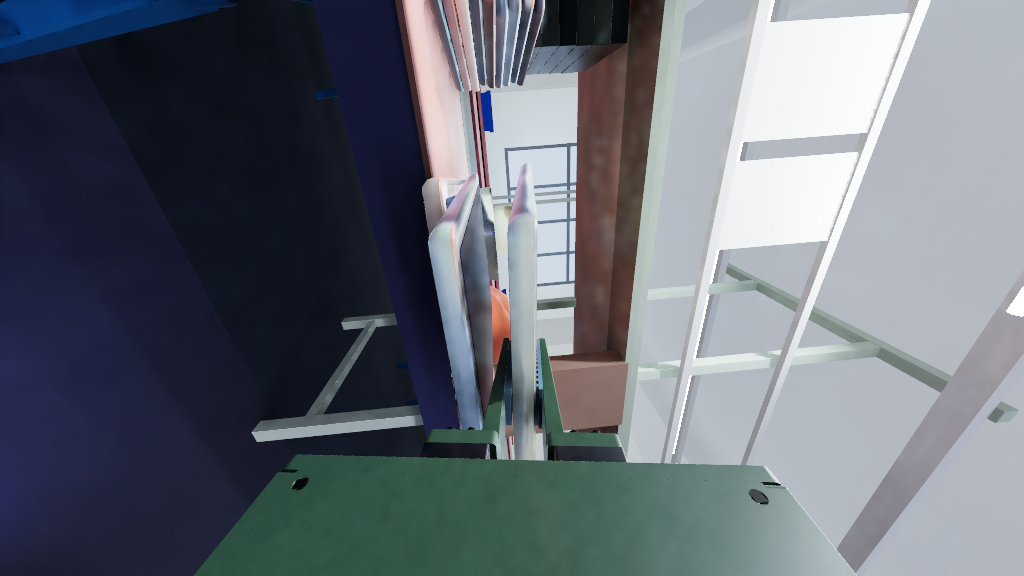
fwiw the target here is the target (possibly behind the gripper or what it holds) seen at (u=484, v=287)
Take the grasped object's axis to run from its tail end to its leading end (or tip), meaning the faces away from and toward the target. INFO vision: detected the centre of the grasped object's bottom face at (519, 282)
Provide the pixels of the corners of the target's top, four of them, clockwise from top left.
(477, 171), (492, 302), (496, 514), (453, 230)

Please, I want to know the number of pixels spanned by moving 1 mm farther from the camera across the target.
0.1

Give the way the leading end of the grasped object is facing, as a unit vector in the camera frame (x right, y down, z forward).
[-1.00, 0.00, 0.05]

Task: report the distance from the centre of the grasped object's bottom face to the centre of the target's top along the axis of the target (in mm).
33 mm

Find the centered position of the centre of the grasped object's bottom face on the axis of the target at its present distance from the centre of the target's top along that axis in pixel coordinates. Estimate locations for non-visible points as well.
(519, 284)

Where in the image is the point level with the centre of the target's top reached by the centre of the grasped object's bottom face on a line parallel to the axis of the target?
(483, 285)

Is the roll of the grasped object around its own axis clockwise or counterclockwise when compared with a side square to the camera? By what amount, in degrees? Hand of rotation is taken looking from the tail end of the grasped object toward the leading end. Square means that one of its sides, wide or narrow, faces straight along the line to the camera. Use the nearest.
counterclockwise, 24°

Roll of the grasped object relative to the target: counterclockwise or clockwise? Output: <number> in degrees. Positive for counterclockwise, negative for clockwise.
1

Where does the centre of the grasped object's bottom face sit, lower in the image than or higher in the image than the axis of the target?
higher

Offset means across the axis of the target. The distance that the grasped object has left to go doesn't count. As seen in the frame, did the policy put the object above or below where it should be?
Above

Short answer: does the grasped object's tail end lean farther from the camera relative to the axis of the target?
no

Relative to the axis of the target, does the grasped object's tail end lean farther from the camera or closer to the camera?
closer

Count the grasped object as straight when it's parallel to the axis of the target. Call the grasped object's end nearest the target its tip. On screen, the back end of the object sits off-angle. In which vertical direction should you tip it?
Up

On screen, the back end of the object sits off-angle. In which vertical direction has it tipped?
Down
